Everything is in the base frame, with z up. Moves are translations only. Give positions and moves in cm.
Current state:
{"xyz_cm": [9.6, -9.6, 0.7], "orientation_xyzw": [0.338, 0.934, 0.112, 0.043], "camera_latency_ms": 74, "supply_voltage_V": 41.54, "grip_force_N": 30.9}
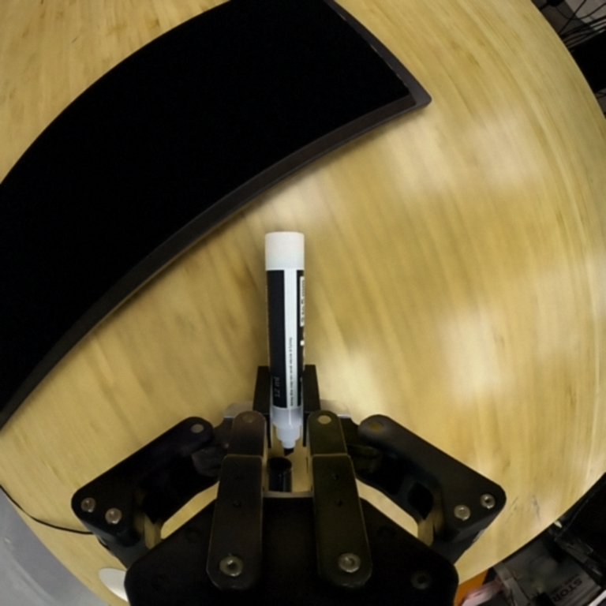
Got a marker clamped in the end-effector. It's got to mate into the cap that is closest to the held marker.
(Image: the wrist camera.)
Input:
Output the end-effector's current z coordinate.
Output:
0.7
